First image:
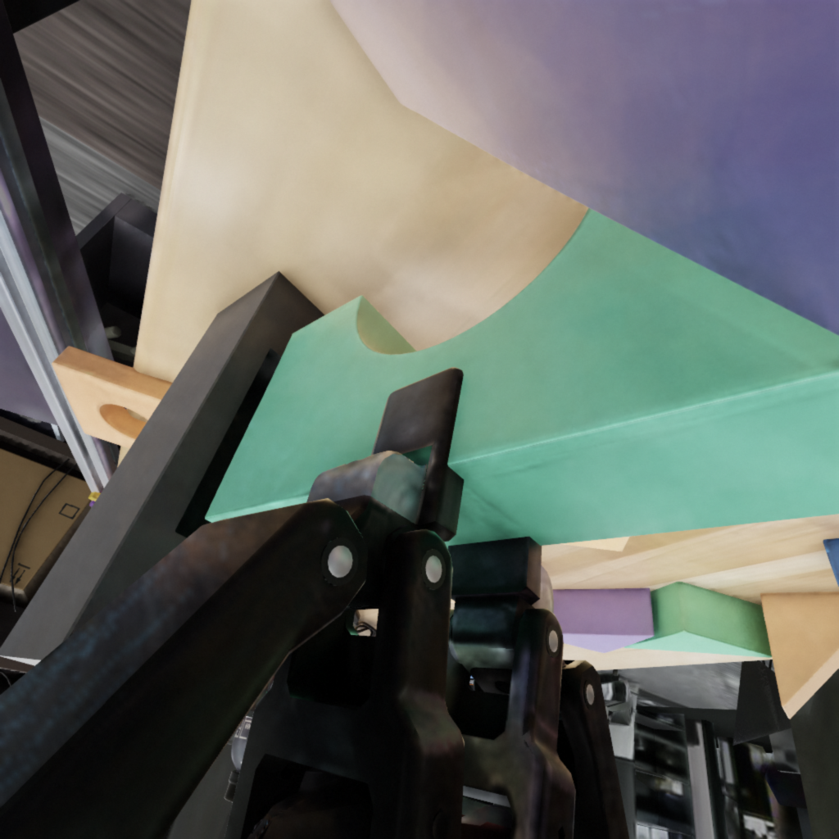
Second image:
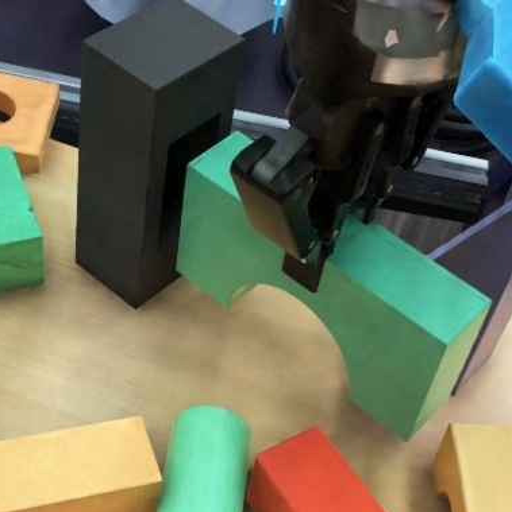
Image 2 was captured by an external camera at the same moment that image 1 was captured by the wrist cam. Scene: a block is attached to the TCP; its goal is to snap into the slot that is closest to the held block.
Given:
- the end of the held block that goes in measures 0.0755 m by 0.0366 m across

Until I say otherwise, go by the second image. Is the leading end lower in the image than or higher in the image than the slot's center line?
lower
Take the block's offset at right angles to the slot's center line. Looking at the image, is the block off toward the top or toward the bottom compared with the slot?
It's off toward the bottom of the image.
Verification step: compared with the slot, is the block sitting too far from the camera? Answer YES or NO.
YES
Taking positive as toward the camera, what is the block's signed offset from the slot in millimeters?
-2.0 mm
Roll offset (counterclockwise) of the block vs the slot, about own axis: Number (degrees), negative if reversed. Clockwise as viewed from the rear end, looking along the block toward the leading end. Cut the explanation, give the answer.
+0.9
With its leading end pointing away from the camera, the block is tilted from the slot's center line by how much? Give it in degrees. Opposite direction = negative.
+0.4
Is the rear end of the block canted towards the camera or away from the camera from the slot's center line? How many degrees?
0.4° towards
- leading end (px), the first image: (295,442)
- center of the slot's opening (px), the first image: (271,456)
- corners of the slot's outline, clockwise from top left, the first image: (270,347), (338,404), (273,580), (174,531)
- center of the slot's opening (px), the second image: (187,186)
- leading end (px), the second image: (204,202)
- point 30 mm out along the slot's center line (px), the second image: (231,217)
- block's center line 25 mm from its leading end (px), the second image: (241,228)
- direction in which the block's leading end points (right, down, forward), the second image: [-0.74, -0.55, 0.38]
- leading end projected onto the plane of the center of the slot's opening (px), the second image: (187,189)
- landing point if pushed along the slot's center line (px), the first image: (274,450)
